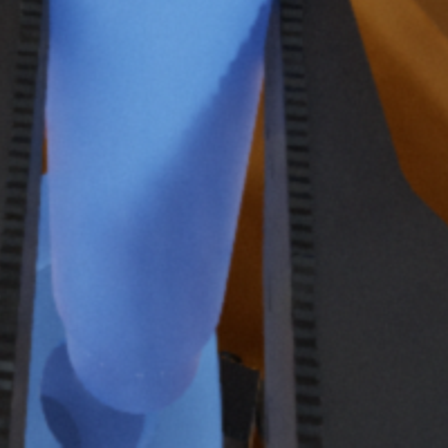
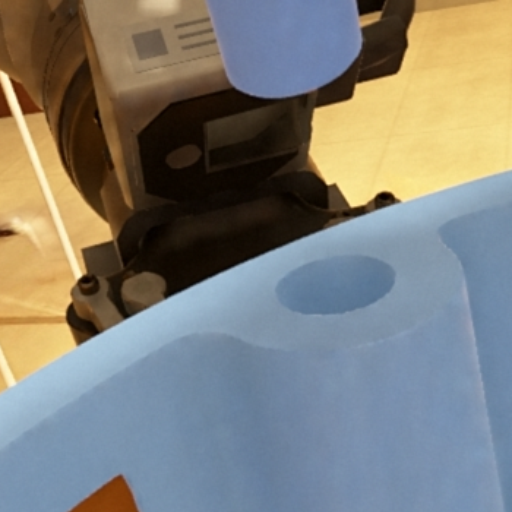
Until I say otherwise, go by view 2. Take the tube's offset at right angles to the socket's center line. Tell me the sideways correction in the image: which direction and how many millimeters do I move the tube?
Right, 1 mm
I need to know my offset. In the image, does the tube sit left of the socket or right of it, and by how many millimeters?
Left of it, 1 mm
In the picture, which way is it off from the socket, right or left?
left
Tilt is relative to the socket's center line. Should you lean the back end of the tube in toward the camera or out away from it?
away
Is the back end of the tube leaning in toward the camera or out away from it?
toward
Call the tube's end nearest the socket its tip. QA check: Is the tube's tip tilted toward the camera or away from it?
The tip is tilted 13° away from the camera.
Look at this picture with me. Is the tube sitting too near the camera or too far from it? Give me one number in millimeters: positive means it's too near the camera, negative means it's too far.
+2 mm
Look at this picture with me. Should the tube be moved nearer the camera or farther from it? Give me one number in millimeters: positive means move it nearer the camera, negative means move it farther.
-2 mm
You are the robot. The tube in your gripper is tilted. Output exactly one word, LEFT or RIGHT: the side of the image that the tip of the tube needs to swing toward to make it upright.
LEFT
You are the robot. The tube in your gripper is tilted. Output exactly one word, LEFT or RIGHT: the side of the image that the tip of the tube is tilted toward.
RIGHT
